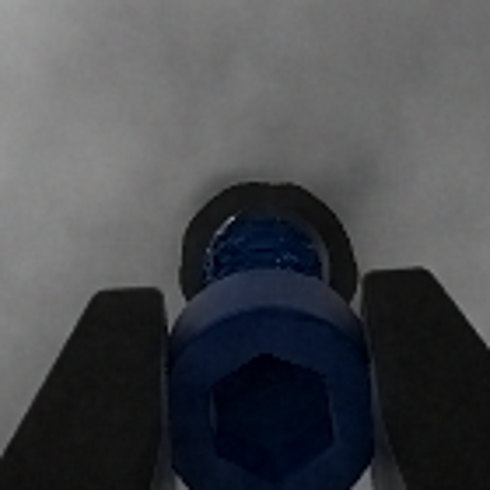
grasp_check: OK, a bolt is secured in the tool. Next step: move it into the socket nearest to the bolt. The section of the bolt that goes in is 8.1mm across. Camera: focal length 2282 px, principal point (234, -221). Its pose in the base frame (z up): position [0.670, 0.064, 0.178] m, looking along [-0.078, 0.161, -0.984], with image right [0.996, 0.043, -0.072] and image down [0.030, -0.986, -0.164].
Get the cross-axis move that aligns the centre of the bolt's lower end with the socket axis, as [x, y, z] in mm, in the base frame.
[0.2, 0.1, 0.0]
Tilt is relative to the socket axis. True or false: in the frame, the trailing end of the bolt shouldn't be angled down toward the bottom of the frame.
True
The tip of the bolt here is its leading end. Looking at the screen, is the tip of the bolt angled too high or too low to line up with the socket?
Too high
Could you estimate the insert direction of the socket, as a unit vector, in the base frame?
[0.00, 0.00, -1.00]
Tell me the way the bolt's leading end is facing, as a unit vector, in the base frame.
[-0.08, 0.24, -0.97]
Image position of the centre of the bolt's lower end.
(262, 272)
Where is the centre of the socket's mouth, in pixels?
(267, 269)
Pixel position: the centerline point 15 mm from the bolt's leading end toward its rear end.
(266, 342)
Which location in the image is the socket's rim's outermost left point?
(204, 269)
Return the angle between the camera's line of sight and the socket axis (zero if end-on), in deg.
4
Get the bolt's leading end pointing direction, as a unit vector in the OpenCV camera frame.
[0.00, -0.08, 1.00]
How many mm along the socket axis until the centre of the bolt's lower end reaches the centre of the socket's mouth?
Can't tell exactly when looking along the axis: probably 0 to 8 mm. A side view would settle it.
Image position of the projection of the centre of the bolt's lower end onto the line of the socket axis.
(264, 271)
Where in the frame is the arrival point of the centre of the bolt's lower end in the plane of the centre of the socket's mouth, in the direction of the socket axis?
(264, 270)
